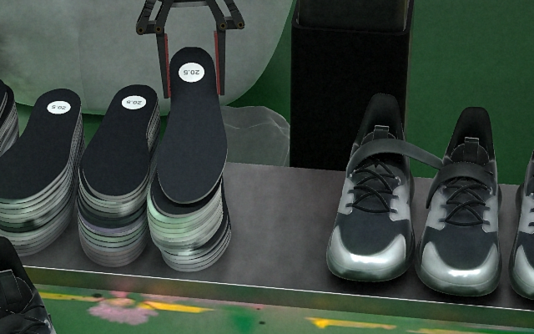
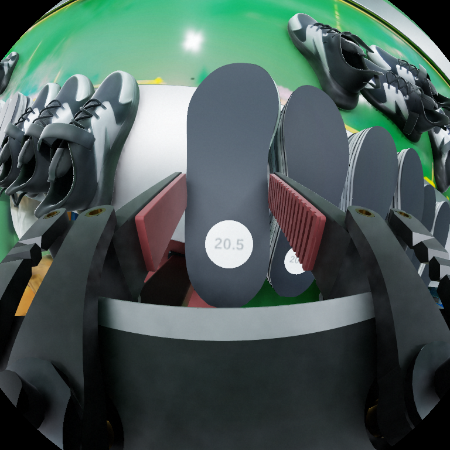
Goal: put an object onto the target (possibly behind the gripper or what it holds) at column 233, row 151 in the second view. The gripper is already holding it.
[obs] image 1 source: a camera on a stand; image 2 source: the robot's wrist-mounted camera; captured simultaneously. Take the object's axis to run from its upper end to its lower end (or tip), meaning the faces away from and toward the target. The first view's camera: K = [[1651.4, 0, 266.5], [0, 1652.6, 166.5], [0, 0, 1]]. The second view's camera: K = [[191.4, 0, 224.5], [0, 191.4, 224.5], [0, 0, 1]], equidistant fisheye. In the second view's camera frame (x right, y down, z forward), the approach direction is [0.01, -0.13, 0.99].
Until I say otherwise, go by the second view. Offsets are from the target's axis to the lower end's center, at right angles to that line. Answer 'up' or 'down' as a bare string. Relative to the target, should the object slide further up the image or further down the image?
up

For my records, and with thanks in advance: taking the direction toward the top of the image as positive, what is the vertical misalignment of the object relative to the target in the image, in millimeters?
-5.1 mm

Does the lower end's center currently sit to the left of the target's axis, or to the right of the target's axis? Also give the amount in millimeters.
left, 6.1 mm

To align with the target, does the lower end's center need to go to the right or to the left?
right

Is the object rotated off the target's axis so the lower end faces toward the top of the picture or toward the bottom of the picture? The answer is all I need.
down

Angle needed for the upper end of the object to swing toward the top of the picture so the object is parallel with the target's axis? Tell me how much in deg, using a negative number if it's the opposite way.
-17
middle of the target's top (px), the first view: (191, 156)
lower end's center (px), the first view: (196, 123)
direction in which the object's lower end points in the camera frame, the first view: [-0.01, 0.62, 0.78]
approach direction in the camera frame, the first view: [0.00, 0.83, 0.56]
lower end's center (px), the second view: (227, 144)
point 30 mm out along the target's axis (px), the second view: (234, 141)
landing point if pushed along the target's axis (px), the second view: (227, 156)
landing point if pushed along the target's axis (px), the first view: (196, 153)

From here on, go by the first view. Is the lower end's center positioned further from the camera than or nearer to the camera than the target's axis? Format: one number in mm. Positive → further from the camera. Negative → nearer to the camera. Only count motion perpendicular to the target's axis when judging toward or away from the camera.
5.3

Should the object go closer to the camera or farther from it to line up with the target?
Closer
